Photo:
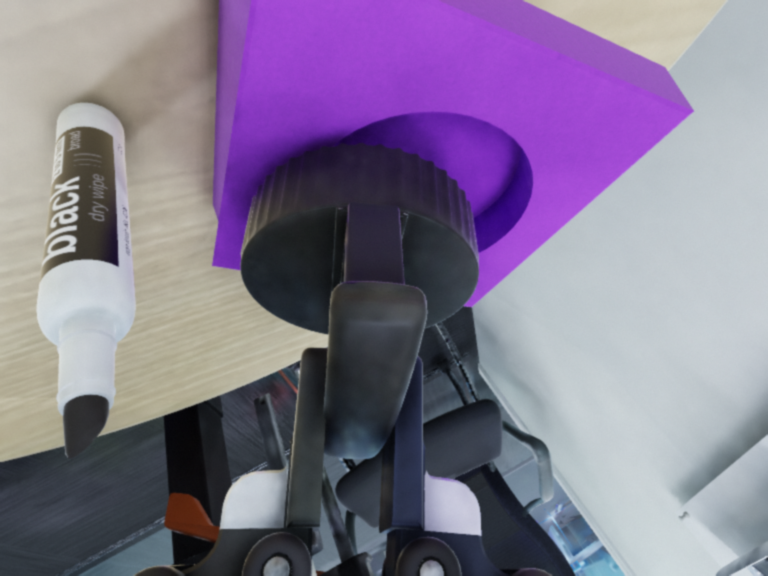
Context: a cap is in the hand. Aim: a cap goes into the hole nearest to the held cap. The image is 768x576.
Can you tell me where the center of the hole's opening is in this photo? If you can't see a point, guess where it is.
[417, 208]

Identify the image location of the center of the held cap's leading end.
[362, 231]

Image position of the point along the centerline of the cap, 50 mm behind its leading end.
[357, 381]

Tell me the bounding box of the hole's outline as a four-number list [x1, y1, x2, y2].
[303, 112, 532, 270]

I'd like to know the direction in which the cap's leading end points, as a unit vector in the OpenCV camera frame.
[0.00, -0.84, 0.55]

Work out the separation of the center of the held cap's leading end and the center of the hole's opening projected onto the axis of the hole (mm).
5.1 mm

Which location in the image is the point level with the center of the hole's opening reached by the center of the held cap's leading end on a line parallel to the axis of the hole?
[362, 218]

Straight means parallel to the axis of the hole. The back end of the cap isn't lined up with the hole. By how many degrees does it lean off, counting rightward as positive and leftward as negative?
-3°

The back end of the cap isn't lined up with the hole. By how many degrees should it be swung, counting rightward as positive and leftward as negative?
+3°

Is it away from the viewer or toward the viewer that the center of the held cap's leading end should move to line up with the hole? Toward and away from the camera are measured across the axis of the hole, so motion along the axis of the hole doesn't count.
Toward

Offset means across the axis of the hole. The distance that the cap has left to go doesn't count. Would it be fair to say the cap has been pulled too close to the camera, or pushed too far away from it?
pushed

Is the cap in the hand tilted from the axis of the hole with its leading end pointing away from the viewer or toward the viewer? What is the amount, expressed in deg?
Away, 2°

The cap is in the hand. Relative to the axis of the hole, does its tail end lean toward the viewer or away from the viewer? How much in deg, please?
Toward, 2°
